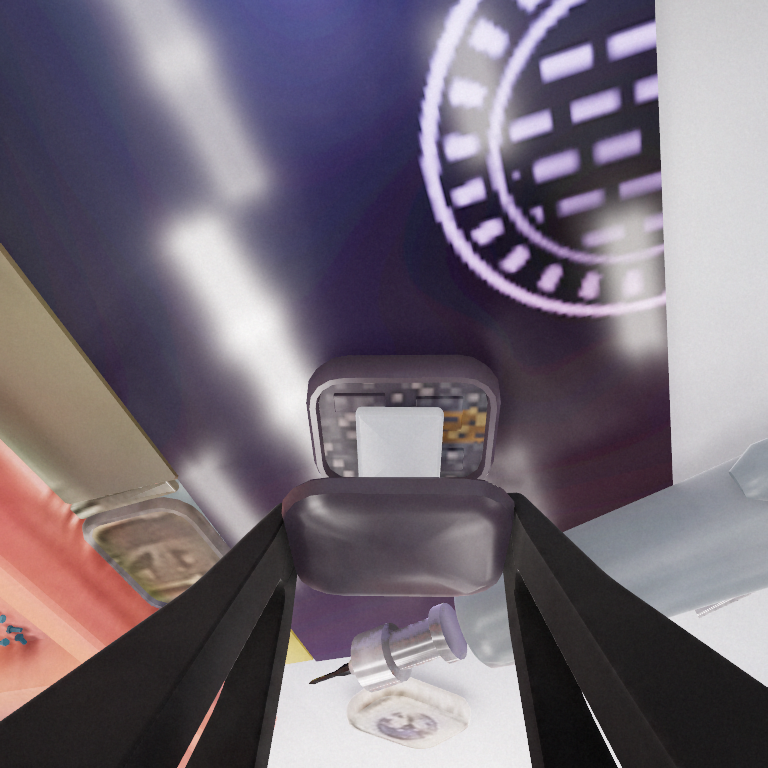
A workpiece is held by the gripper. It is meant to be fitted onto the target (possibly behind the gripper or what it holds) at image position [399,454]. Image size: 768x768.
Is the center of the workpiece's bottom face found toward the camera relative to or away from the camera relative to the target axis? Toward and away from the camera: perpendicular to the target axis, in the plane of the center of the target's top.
toward
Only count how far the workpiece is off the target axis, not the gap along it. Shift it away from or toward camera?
Away
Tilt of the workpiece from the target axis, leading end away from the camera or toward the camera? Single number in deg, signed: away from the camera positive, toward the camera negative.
-4.7
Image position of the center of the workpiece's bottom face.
[398, 535]
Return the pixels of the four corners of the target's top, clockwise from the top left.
[354, 413], [445, 414], [439, 490], [358, 489]
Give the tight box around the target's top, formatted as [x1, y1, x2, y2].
[354, 413, 445, 490]
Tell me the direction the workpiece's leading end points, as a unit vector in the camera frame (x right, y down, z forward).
[0.02, -0.65, 0.76]
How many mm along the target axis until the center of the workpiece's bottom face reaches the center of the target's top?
26.5 mm
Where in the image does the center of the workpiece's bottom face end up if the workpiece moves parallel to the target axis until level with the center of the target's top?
[399, 443]
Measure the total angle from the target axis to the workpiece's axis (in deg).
4.8°
